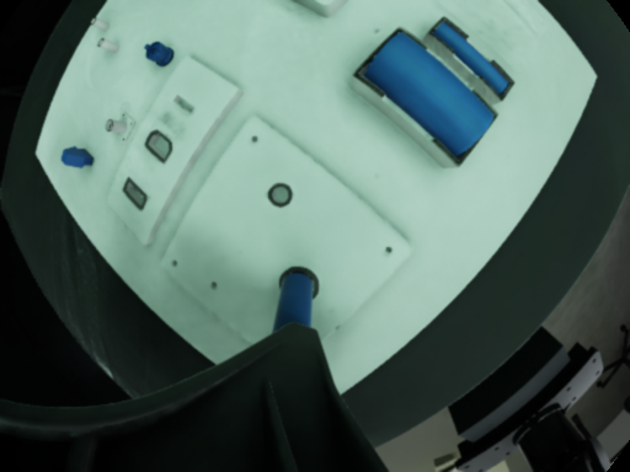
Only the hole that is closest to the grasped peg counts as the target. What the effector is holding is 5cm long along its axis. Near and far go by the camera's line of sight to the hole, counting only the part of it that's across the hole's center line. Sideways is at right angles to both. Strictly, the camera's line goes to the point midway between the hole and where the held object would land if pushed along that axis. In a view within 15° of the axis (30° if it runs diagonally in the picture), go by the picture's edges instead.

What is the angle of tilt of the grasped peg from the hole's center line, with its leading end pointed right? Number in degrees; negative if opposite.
-9

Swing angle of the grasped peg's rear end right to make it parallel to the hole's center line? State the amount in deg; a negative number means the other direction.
-9

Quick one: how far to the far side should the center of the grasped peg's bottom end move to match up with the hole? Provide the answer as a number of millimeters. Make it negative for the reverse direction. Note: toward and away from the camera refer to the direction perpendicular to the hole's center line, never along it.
4

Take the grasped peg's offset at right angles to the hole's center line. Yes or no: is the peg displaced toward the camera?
Yes

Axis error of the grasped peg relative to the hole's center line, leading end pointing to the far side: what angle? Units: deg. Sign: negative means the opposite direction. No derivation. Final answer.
-12
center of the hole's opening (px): (299, 285)
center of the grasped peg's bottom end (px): (297, 284)
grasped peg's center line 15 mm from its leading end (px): (295, 304)
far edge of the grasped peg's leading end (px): (292, 295)
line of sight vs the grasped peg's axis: 38°
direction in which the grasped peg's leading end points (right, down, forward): [0.02, -0.46, 0.89]
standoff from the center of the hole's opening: 8 mm
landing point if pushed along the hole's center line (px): (299, 278)
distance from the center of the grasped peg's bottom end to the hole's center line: 4 mm
